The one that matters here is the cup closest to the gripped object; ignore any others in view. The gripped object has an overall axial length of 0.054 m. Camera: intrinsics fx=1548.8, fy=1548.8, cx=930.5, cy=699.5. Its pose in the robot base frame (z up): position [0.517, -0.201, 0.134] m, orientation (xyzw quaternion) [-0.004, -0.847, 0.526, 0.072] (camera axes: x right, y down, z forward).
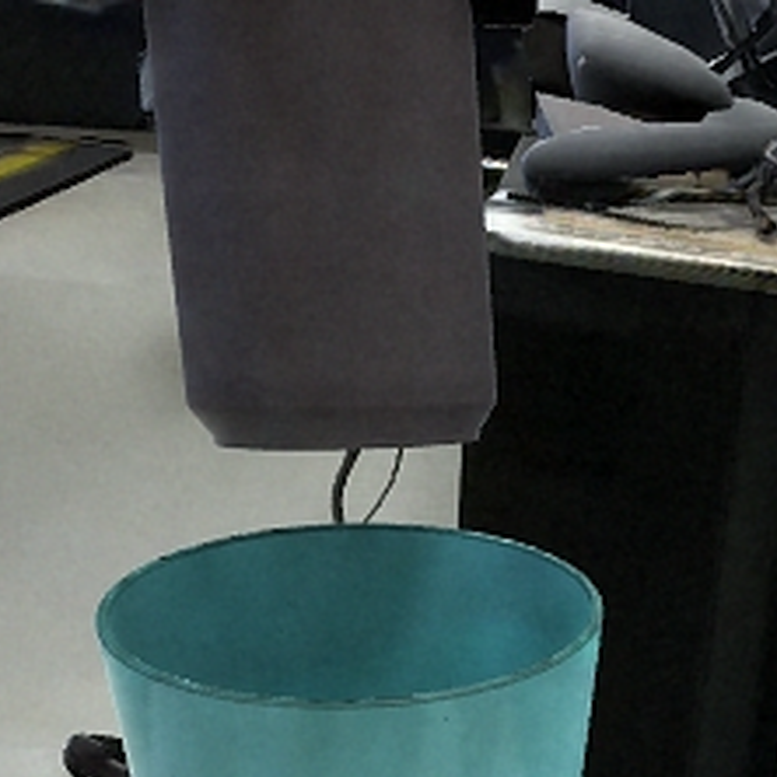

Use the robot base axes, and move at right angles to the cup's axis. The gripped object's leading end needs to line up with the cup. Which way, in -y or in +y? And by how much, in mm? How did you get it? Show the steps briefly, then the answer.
Move right ≈ 0.4 mm, along [-0.97, -0.25, 0.00]
Move away from the camera ≈ 0.4 mm, along [0.25, -0.97, 0.00]
y: 0.4 × -0.25 + 0.4 × -0.97 = -0.5 mm
So: 0.5 mm -y

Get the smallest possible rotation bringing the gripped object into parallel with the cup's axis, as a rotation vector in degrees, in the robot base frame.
[-13, -6, 0]

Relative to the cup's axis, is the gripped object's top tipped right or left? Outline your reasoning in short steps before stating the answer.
Lower end at (350, 442)
30 mm back along its center line: (321, 111)
If it were straight, that would be at (334, 112)
The difference has a component of 13.6 px left
At about 11.96 px/mm, that's 13.6 / 11.96 = 1.1 mm
Its top leans asin(1.1 / 30) = 2° that way, so its lower end points right
So: left

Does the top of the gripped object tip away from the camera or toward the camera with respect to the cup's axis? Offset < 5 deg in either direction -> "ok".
away

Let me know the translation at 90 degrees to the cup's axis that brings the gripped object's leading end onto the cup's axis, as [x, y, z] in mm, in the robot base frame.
[-0.3, -0.5, 0.0]

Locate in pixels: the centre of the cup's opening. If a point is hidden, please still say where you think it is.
(361, 604)

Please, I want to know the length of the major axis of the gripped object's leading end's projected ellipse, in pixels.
275

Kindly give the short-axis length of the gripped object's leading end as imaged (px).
16

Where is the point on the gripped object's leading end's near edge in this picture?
(349, 450)

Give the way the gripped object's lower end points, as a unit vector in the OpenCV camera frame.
[0.00, 0.97, 0.23]

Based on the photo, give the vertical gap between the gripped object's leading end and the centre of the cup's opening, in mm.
17.2

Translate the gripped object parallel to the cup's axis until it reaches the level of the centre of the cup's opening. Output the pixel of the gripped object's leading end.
(358, 605)

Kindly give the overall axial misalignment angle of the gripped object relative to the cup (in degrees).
15
